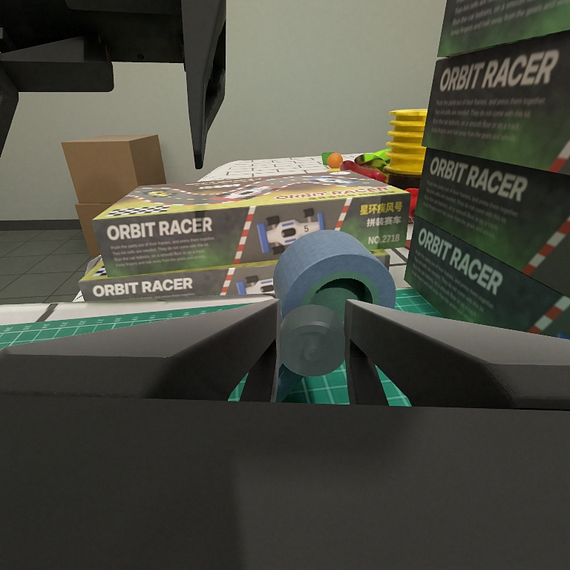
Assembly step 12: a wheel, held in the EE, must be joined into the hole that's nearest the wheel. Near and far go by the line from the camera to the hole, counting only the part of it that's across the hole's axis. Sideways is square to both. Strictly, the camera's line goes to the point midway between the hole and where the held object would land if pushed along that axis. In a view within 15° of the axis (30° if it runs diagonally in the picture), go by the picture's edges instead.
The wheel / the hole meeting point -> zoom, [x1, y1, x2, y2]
[200, 240, 420, 460]
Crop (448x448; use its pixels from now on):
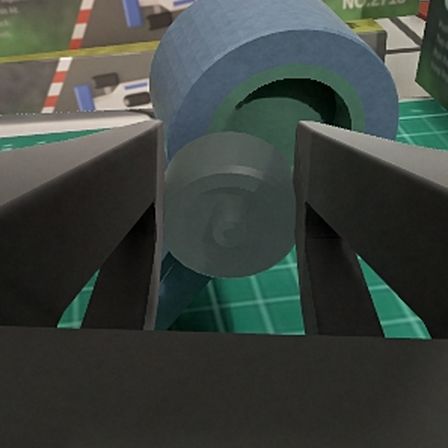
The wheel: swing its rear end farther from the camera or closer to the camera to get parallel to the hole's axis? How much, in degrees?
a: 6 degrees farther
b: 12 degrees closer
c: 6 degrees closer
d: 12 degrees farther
a
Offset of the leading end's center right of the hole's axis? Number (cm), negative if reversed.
-1.2
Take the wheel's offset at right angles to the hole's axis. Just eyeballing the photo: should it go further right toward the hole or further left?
It should go further right.
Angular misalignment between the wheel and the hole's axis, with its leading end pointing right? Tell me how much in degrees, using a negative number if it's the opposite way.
11
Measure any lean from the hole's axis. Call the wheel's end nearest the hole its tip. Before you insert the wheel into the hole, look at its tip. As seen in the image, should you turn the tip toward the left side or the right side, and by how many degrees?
The left side, 11 degrees
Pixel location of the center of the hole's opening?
[286, 138]
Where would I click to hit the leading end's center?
[228, 185]
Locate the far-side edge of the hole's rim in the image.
[308, 187]
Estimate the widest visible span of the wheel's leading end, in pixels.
131
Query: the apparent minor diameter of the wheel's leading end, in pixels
108
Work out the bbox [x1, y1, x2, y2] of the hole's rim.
[220, 78, 351, 194]
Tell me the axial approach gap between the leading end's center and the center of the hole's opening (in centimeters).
0.9
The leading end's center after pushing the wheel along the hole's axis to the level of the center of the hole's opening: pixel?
[216, 155]
